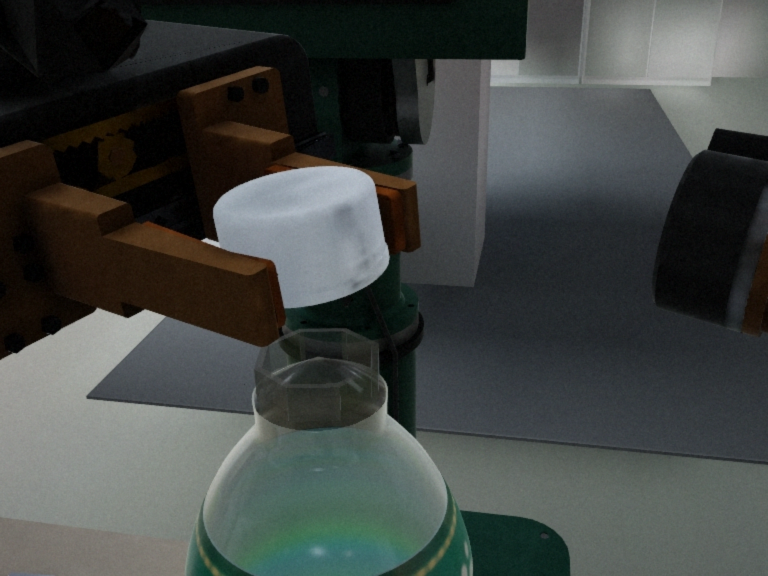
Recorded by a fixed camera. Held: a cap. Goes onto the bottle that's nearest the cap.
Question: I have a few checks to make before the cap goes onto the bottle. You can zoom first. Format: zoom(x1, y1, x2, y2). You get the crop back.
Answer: zoom(130, 150, 460, 480)
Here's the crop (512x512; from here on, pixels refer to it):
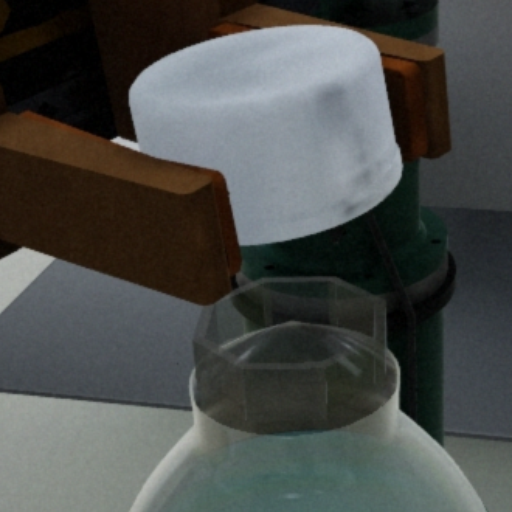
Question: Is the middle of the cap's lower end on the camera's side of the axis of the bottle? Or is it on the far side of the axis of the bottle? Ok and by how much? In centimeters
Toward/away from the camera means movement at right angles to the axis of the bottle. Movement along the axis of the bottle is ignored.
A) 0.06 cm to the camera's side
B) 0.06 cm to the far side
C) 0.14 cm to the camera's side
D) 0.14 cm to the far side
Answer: D
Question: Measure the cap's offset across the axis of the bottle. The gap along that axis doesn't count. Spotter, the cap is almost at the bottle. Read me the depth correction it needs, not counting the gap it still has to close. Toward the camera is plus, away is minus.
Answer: +1.4 mm
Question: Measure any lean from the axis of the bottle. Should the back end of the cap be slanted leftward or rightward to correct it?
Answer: It should be slanted rightward.
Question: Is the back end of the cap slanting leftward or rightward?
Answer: It slants leftward.
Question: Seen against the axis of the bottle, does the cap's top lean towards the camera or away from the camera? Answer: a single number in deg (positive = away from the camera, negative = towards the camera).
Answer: -1
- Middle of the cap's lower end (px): (277, 188)
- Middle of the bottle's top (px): (292, 319)
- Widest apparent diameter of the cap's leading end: 255 px
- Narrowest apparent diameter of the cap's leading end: 100 px
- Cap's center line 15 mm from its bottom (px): (254, 70)
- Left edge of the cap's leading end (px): (152, 210)
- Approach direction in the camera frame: [0.02, 0.91, 0.41]
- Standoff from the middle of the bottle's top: 1.72 cm
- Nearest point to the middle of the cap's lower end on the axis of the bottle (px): (284, 192)
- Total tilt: 7 deg
